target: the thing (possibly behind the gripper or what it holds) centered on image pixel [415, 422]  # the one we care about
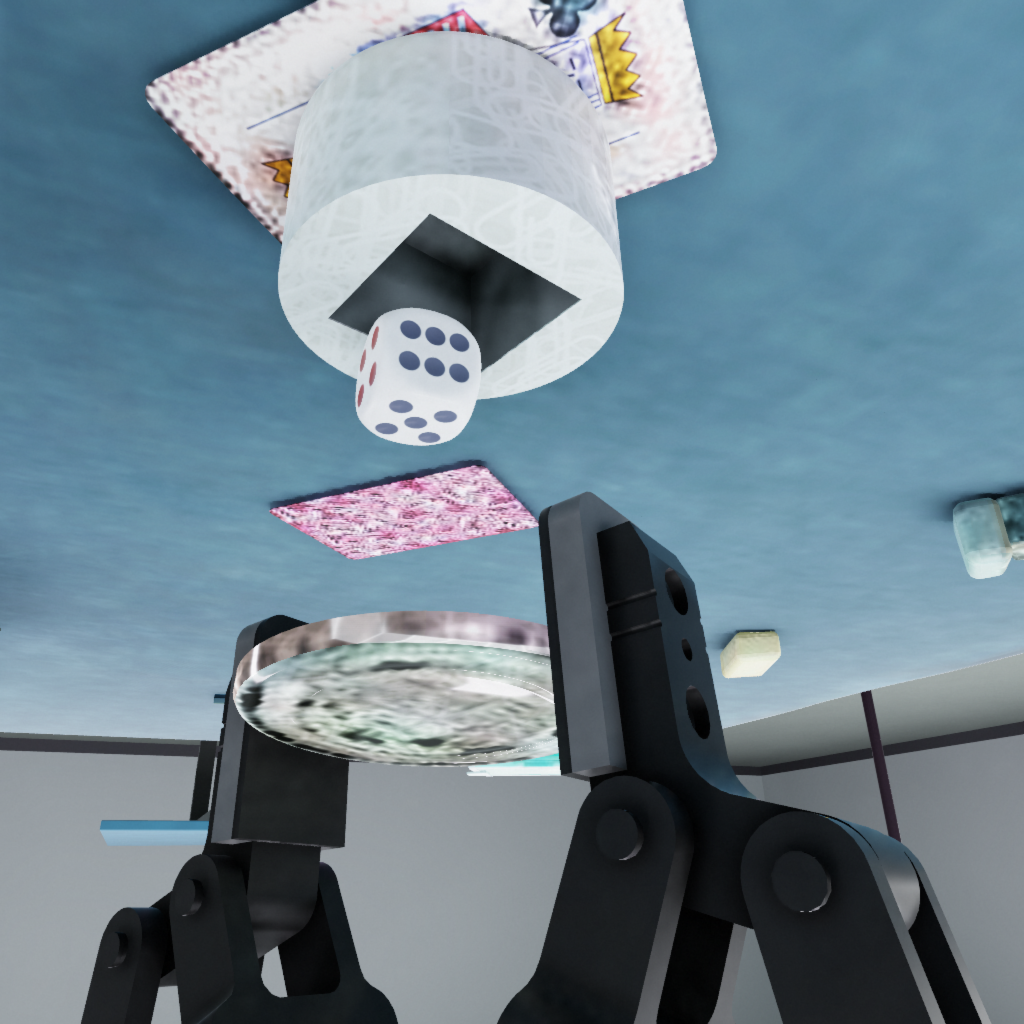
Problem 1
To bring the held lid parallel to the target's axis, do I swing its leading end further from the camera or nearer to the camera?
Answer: Nearer
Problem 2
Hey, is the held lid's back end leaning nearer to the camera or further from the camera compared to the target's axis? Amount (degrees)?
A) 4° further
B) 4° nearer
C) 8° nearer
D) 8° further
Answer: C
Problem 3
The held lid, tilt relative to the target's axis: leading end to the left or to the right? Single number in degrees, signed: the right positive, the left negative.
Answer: 1
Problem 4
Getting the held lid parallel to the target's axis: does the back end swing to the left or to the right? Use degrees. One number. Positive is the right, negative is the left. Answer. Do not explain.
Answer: 1
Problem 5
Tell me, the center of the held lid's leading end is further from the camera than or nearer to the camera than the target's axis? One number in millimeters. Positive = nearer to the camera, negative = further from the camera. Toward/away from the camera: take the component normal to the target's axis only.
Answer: -9.3
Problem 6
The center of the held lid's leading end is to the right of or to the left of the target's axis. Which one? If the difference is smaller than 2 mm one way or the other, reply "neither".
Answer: Right
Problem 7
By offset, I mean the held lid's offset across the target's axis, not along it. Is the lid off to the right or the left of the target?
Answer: It's off to the right.
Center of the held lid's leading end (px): [435, 692]
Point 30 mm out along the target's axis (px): [408, 593]
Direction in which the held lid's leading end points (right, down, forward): [-0.01, -0.84, 0.53]
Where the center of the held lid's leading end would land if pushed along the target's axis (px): [440, 450]
